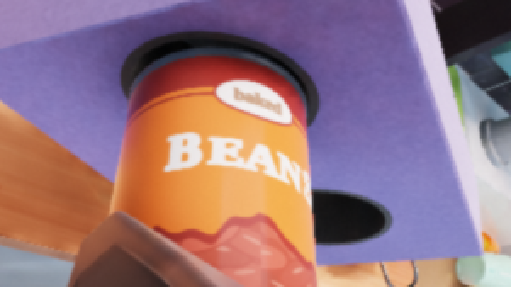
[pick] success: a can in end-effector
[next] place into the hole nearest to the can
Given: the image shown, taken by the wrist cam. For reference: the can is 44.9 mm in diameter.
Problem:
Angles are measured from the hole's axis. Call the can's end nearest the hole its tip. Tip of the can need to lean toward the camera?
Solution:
Yes

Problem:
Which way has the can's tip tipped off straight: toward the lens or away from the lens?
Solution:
Away from the lens, by 8°.

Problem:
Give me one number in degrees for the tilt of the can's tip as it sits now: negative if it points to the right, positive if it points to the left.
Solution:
+5°
